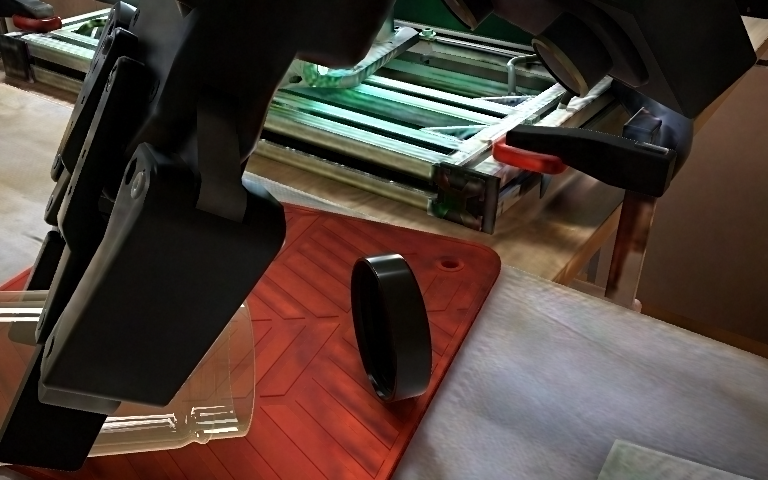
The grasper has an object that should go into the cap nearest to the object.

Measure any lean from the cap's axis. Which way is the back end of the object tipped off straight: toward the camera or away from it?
The back end is tipped toward the camera.
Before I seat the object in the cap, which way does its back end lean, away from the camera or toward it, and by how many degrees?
Toward the camera, by 6 degrees.
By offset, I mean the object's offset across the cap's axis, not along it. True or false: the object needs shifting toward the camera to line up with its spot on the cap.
False
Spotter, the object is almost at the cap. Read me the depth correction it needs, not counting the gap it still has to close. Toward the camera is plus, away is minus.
-5.7 mm
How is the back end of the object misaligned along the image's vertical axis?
Tilted up
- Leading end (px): (240, 362)
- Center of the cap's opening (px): (371, 329)
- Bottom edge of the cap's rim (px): (385, 399)
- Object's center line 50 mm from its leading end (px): (66, 372)
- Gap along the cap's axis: 45.2 mm
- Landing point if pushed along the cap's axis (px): (377, 335)
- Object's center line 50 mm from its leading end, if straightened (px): (69, 396)
